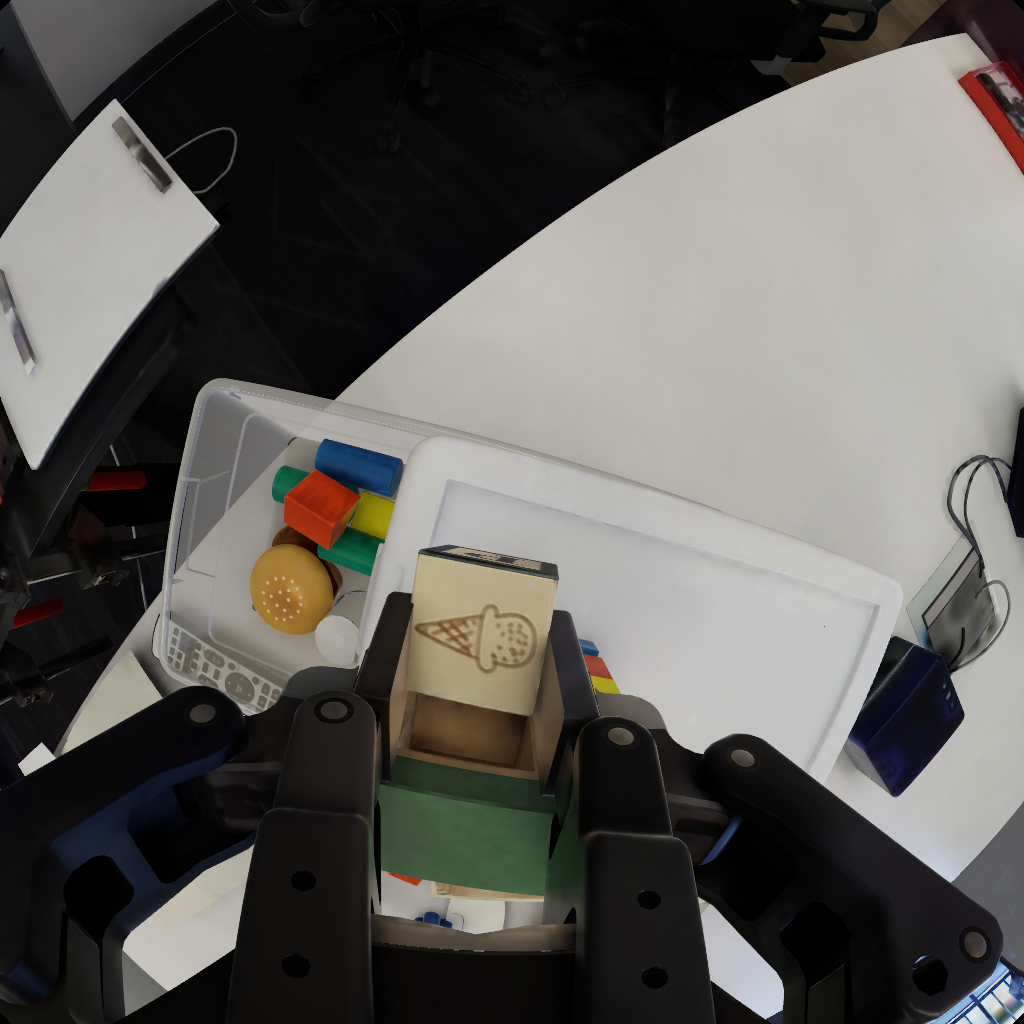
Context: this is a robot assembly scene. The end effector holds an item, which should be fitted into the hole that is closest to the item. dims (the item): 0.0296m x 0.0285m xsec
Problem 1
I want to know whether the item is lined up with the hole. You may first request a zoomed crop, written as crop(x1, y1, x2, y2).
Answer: crop(320, 540, 650, 870)
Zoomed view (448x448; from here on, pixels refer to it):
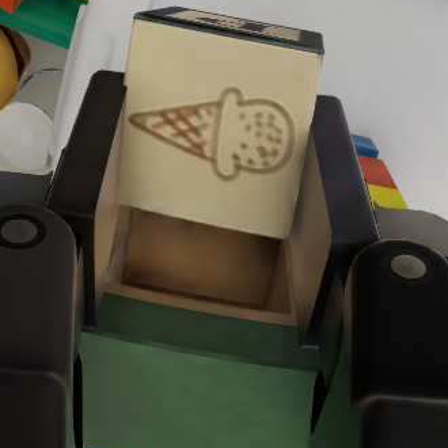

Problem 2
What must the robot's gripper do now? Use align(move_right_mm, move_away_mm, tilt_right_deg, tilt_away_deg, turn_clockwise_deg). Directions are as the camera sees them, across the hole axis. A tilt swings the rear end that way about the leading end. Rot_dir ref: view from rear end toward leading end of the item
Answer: align(1.0, 1.4, 1, -5, -7)

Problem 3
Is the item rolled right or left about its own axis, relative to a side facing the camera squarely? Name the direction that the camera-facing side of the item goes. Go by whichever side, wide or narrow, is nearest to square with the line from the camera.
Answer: left

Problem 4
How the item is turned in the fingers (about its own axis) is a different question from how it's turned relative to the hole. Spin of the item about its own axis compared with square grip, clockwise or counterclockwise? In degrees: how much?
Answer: clockwise, 10 deg
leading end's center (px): (209, 195)
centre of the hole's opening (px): (203, 256)
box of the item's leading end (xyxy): [105, 157, 295, 243]
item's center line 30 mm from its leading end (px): (239, 29)
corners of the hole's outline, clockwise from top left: (133, 205), (283, 233), (291, 315), (102, 280)
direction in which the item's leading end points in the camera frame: [-0.18, 0.98, -0.01]
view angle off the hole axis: 60 deg
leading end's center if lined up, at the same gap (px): (215, 193)
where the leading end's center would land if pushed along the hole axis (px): (197, 258)
